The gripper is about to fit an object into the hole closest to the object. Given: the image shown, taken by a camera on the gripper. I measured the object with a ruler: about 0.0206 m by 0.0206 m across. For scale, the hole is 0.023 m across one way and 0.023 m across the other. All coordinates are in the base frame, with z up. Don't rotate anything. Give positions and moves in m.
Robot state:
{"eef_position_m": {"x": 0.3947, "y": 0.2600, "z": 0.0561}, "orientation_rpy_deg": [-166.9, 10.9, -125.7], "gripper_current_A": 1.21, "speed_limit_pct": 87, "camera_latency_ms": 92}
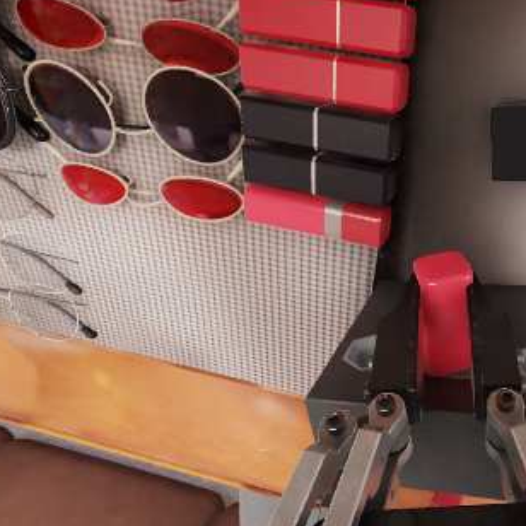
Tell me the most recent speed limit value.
87%
